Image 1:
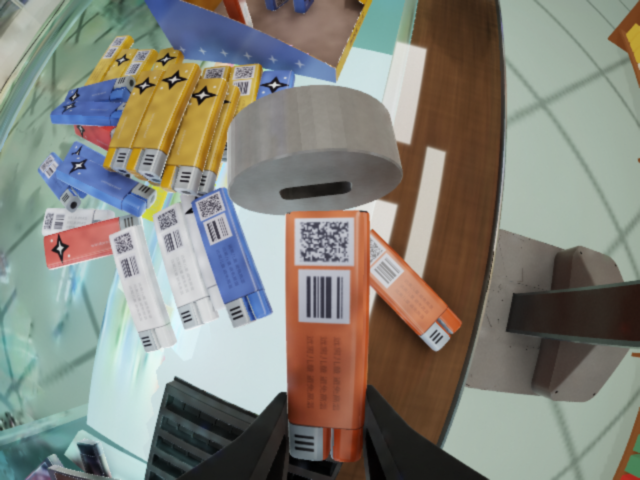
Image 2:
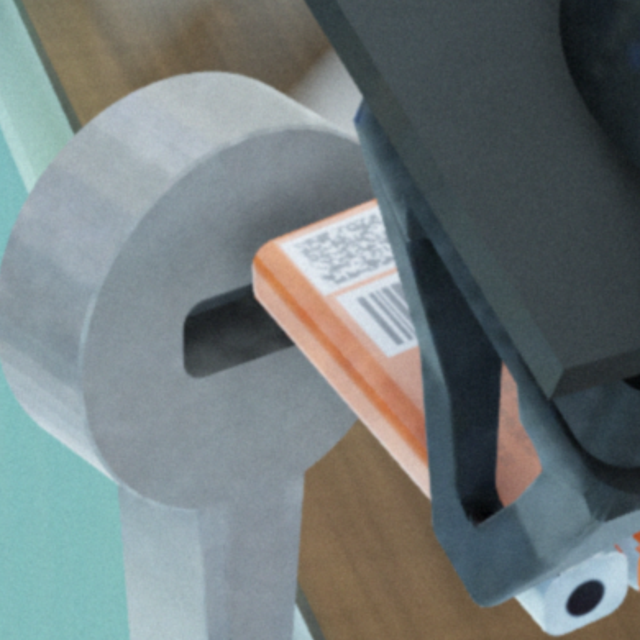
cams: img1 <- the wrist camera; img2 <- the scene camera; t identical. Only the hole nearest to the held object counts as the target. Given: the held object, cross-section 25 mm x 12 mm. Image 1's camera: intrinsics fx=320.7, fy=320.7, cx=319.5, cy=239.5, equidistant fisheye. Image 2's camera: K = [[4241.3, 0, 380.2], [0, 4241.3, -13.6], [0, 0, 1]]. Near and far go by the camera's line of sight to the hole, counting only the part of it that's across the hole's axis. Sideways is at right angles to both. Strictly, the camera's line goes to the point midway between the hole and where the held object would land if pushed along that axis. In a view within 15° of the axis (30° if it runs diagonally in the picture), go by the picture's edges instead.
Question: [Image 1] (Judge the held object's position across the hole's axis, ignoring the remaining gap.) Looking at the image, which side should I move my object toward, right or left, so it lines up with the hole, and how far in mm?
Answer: Left, 3.0 mm
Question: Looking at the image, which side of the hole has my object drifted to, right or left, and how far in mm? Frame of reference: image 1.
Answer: Right, 3.0 mm
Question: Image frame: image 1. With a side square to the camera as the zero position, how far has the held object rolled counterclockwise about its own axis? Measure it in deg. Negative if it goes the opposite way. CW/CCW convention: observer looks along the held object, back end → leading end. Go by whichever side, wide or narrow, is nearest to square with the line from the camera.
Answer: 10
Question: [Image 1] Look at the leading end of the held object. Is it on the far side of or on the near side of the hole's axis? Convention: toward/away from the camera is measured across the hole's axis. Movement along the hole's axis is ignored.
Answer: Near side
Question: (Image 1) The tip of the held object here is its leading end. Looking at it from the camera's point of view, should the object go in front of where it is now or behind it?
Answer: behind
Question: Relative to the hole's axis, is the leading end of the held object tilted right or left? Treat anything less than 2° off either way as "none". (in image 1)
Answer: Right
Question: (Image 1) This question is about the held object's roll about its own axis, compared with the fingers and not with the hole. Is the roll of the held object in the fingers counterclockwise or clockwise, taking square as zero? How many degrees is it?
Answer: Counterclockwise, 10°
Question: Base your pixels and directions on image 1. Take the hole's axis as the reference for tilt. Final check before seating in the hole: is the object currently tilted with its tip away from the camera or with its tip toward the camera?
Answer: It is tilted with its tip 10° toward the camera.
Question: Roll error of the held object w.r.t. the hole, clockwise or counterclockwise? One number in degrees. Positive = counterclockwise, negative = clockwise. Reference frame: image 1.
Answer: 9
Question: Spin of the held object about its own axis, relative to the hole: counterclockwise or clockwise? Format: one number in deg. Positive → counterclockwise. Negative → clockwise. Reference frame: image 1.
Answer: 9
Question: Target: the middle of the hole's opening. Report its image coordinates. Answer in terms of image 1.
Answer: x=316, y=190
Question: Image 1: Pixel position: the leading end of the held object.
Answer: x=327, y=212
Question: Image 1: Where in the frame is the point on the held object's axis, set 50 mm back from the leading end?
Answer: x=327, y=373
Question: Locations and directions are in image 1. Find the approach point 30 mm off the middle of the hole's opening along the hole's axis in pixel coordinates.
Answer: x=325, y=273
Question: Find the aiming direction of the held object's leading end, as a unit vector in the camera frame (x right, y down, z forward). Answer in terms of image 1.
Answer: [0.00, -1.00, 0.03]
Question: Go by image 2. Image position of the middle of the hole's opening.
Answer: x=254, y=321
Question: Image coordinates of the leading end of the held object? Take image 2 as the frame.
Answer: x=324, y=247
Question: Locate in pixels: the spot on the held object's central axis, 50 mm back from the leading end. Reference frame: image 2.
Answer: x=499, y=443
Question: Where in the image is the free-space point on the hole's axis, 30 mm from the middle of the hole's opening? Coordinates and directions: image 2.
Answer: x=373, y=401
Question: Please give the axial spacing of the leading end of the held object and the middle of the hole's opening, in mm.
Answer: 13.7 mm
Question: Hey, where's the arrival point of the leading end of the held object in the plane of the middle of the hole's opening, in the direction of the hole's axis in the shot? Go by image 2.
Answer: x=270, y=213
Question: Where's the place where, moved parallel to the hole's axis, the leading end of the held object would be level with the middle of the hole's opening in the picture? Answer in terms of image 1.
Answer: x=322, y=171
